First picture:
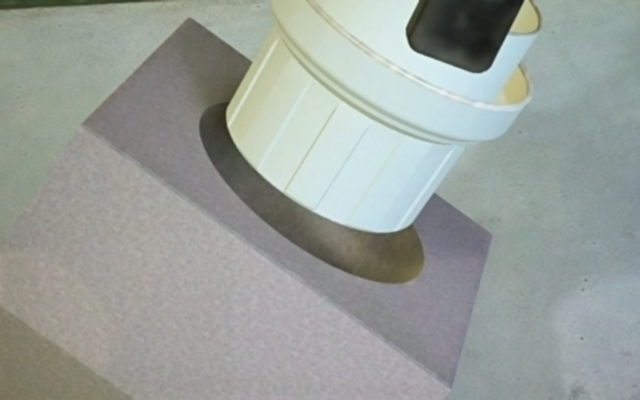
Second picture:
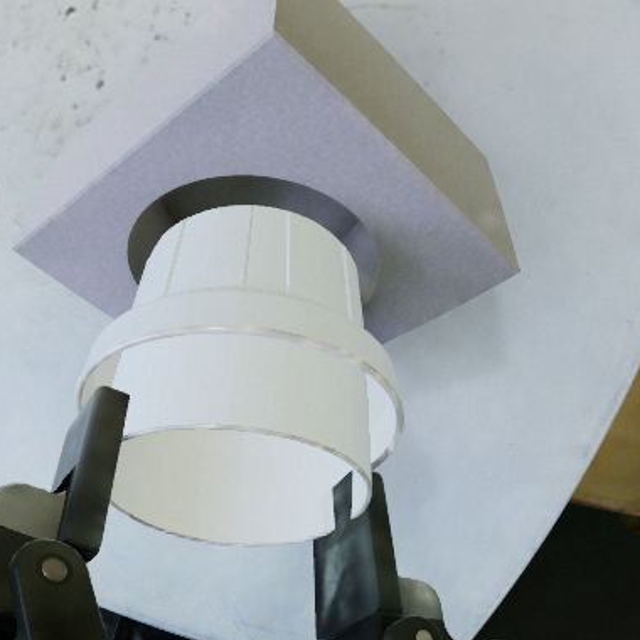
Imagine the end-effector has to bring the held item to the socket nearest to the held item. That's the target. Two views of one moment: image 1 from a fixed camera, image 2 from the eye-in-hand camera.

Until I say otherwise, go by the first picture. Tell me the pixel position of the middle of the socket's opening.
(313, 190)

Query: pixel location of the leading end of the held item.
(319, 164)

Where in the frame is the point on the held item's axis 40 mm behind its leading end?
(395, 44)

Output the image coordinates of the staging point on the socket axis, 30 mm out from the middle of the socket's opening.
(376, 105)

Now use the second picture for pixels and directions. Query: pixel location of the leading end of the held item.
(251, 284)

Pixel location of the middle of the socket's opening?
(251, 271)

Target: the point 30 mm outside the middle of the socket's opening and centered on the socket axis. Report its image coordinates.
(241, 357)

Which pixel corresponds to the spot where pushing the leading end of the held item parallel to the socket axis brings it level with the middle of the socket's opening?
(254, 263)

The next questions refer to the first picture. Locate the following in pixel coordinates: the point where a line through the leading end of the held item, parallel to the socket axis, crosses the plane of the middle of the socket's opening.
(303, 186)

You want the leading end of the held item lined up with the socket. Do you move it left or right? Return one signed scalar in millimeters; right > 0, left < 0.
2.8

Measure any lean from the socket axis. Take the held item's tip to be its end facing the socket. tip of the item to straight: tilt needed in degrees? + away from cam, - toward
-2.3°

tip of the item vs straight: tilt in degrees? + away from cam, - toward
+2.3°

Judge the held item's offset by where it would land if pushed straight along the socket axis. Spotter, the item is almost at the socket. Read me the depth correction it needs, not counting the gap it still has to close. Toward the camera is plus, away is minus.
-2.2 mm

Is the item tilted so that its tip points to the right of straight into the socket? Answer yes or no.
yes

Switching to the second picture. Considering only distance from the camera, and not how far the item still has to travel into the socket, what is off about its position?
It is too close to the camera
